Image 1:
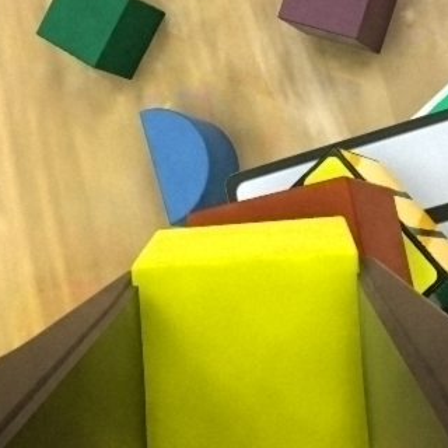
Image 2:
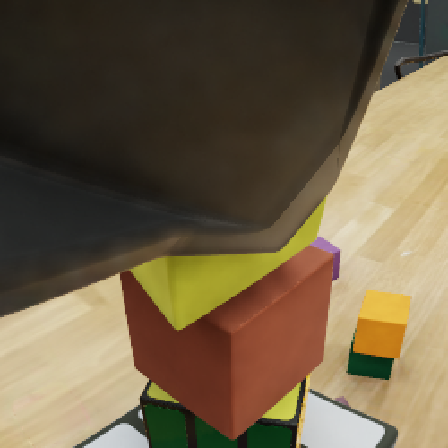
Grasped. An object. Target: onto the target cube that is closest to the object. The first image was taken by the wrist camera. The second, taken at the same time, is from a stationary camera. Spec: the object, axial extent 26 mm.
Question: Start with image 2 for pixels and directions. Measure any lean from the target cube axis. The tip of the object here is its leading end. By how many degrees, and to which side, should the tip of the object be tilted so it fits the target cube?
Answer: 2° to the right
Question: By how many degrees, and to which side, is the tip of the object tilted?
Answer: 2° to the left
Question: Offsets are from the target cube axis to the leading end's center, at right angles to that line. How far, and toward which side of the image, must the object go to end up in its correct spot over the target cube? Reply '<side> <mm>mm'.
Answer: right 4.0mm
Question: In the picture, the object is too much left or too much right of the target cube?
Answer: Too much left
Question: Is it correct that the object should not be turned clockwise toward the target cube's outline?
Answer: Yes
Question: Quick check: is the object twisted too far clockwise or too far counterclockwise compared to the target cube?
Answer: clockwise
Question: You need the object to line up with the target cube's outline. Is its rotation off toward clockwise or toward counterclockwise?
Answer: It's off toward clockwise.
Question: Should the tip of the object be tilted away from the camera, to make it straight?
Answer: No
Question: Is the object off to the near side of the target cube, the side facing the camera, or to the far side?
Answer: near
